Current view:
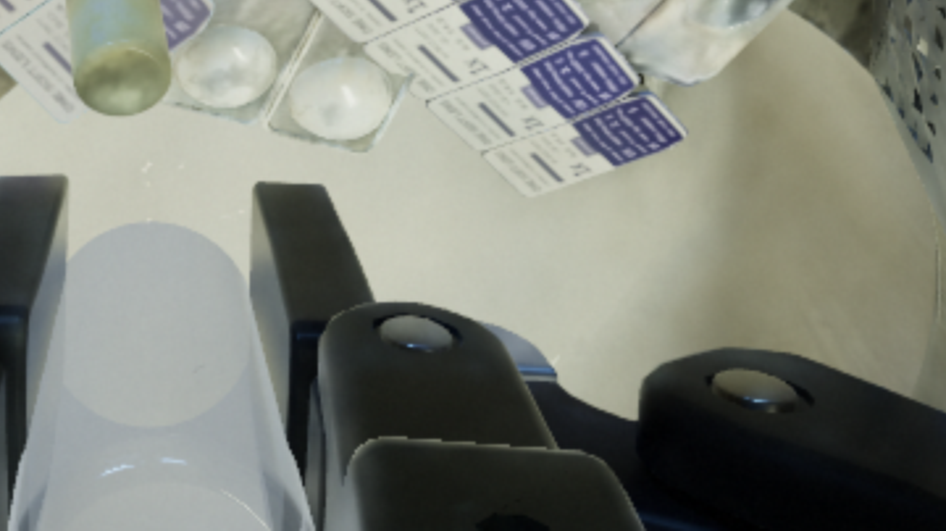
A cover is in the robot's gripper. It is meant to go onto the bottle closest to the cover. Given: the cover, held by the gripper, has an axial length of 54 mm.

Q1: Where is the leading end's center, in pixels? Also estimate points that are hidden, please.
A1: [149, 324]

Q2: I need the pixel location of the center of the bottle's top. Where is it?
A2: [123, 83]

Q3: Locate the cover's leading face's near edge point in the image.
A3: [138, 220]

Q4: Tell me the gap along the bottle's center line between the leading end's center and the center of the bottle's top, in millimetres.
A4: 32.6

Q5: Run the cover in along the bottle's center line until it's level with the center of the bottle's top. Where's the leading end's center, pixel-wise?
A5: [124, 115]

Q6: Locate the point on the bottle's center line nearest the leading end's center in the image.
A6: [150, 289]

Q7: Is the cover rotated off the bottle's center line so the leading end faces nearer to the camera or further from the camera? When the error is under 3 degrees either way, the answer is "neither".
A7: further

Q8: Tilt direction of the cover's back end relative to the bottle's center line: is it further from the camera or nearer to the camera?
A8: nearer

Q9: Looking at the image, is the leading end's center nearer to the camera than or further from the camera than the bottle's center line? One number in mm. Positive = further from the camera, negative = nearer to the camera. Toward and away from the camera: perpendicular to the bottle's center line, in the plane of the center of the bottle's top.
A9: 5.0

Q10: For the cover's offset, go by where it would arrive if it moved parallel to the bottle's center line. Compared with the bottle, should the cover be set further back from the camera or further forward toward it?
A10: Further forward

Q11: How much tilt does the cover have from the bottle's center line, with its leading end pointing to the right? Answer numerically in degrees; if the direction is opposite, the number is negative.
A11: 1

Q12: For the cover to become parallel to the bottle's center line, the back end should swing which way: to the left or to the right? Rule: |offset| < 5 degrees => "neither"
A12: neither
